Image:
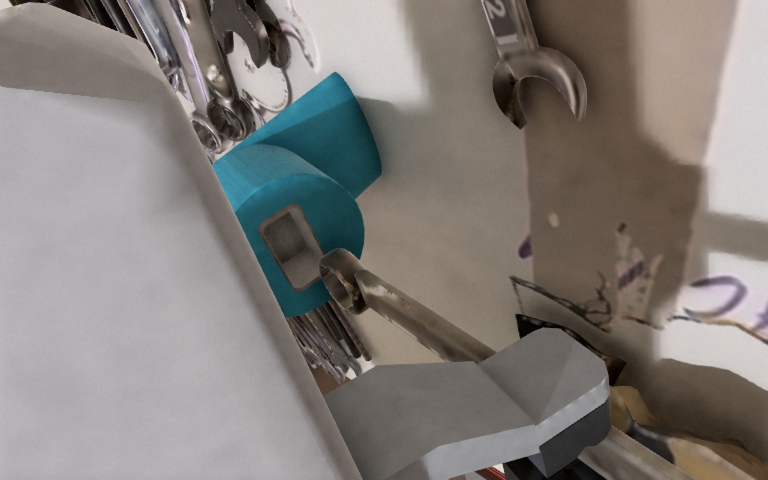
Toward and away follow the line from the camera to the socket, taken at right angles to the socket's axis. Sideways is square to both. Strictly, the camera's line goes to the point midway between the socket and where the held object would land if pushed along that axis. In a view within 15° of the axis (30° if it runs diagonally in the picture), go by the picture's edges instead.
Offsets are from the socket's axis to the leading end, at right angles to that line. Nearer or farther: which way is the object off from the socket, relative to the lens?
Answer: Farther
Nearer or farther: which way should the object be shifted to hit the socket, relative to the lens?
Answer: Nearer
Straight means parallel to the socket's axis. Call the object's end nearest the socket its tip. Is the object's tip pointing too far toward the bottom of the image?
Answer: Yes
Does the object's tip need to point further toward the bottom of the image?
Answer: No
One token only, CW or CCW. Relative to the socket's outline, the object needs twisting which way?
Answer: CCW
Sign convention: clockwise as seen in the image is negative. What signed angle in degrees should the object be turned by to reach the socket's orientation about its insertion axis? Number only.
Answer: 4
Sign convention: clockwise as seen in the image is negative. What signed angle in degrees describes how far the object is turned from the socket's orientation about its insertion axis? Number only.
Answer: -4
